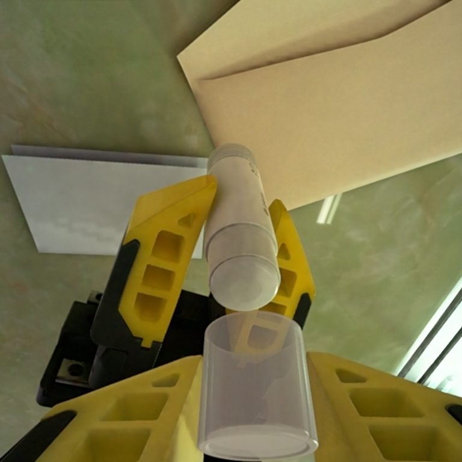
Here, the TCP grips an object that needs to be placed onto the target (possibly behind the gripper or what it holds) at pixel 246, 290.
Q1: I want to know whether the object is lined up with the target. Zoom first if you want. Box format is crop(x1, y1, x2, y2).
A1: crop(160, 192, 430, 462)
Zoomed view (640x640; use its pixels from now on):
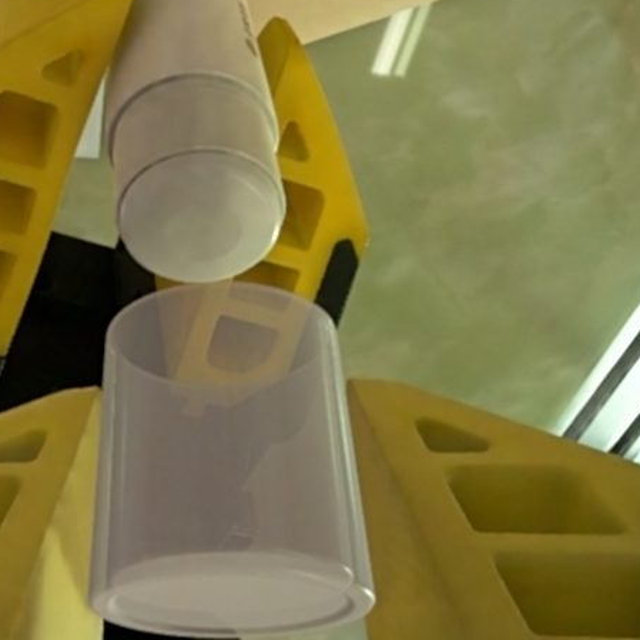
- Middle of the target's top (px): (203, 233)
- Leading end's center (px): (220, 338)
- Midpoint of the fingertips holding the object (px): (224, 421)
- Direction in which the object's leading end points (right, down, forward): [0.01, -0.73, 0.68]
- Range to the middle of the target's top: 10.8 cm
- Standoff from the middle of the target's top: 16.2 mm
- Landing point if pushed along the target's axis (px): (206, 235)
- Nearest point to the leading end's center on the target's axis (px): (218, 336)

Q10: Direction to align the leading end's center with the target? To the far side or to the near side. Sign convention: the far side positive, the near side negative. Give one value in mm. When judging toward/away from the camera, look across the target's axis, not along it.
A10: -0.4

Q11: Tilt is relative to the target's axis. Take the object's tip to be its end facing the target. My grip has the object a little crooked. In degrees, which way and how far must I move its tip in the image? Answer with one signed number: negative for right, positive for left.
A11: 6°

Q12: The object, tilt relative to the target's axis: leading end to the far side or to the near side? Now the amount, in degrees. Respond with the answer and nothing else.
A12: Near side, 12°

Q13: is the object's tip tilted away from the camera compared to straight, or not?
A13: no
